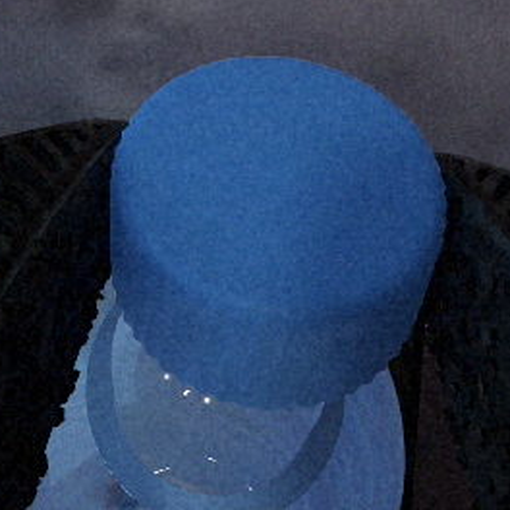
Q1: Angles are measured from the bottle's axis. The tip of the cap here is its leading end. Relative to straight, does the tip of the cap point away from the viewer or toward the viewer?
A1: toward
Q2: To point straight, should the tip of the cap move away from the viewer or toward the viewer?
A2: away
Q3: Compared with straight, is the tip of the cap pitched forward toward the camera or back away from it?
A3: The tip is pitched forward toward the camera.
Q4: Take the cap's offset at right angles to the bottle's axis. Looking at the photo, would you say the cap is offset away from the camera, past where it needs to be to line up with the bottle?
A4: Yes
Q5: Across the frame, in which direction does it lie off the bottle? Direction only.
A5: right
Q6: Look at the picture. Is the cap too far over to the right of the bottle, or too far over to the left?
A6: right
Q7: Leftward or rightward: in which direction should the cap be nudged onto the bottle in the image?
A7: Leftward
